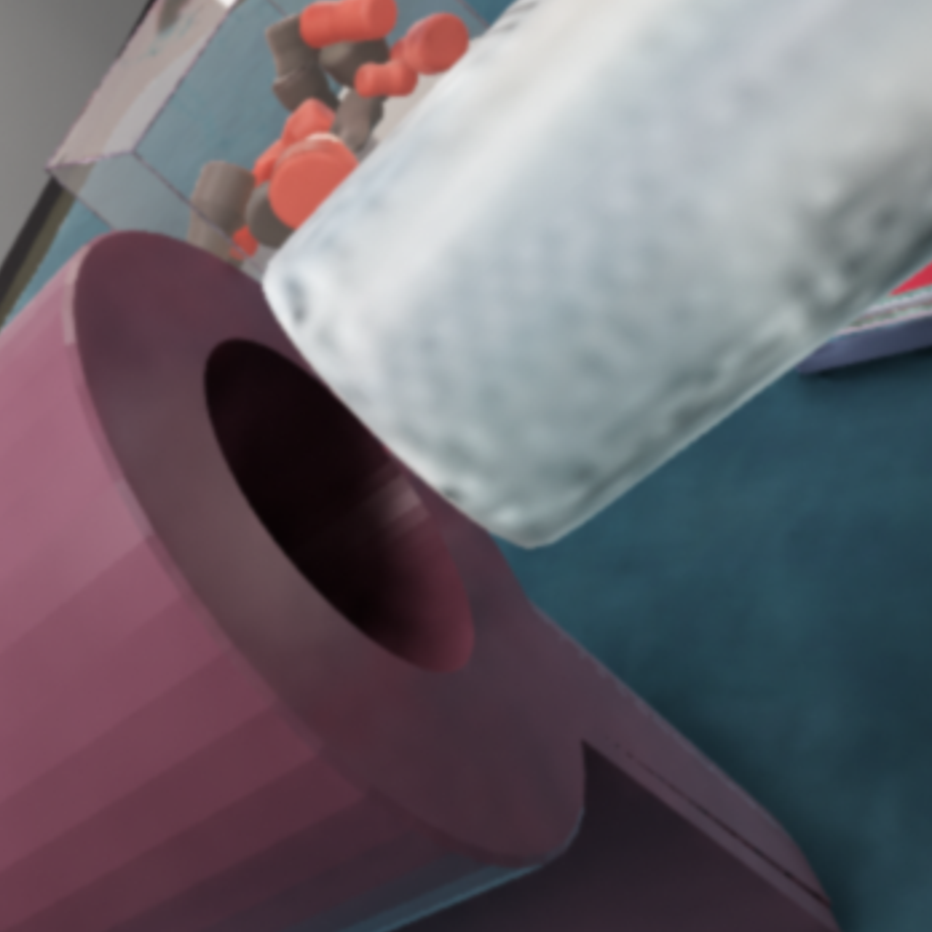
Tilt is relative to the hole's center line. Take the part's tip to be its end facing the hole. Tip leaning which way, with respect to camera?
Toward the camera.

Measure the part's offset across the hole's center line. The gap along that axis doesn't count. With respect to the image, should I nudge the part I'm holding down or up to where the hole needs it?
down

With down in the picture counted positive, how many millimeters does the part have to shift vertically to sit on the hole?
3.3 mm

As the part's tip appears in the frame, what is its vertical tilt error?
Tip tilted down

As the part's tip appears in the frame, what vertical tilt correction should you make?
Tip tilted up

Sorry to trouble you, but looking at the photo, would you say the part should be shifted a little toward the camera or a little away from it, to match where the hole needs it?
away

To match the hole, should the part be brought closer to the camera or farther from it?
Farther

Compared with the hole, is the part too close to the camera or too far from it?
Too close
